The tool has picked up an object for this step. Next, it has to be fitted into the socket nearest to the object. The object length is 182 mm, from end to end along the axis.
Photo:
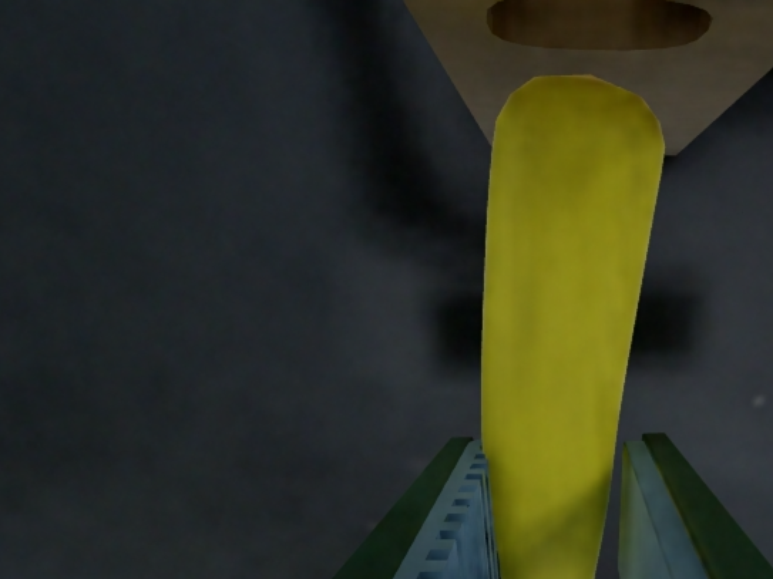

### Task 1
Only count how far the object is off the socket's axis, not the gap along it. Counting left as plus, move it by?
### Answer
-2 mm

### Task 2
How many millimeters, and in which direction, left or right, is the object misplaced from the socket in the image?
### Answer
2 mm, left

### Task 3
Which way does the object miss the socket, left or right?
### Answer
left

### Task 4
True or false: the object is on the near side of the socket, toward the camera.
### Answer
True

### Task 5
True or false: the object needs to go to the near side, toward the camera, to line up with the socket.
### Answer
False

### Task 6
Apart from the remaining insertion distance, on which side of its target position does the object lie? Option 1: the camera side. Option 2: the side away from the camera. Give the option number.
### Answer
1
